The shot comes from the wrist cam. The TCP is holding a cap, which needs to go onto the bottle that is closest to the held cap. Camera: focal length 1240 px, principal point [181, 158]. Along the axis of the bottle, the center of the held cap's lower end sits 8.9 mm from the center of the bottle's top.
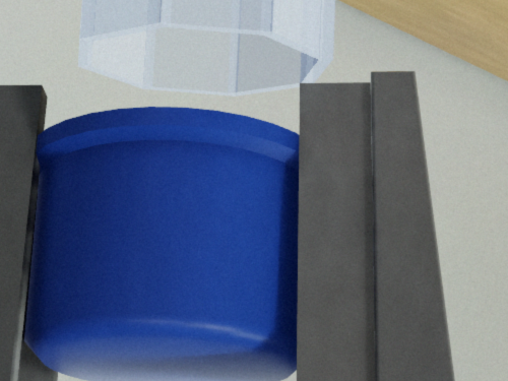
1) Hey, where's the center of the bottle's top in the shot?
[200, 63]
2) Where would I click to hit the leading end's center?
[176, 166]
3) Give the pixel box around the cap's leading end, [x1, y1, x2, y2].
[28, 107, 326, 213]
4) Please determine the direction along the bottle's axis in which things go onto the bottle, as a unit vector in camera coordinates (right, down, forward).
[0.06, -0.98, 0.20]
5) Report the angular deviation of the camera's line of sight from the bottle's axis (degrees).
74
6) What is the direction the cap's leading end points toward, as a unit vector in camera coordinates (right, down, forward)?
[0.04, -0.93, 0.36]
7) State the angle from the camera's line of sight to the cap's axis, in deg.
69
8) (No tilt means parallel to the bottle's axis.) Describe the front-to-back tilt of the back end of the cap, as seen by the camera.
Leaning toward the camera
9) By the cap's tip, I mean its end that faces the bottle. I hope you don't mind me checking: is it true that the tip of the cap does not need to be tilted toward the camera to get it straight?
No
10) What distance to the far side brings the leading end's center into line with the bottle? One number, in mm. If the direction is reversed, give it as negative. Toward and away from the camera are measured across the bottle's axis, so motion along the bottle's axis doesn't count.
-12
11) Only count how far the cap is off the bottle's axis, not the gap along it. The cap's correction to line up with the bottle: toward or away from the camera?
Toward
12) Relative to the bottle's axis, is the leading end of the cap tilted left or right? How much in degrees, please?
1° left
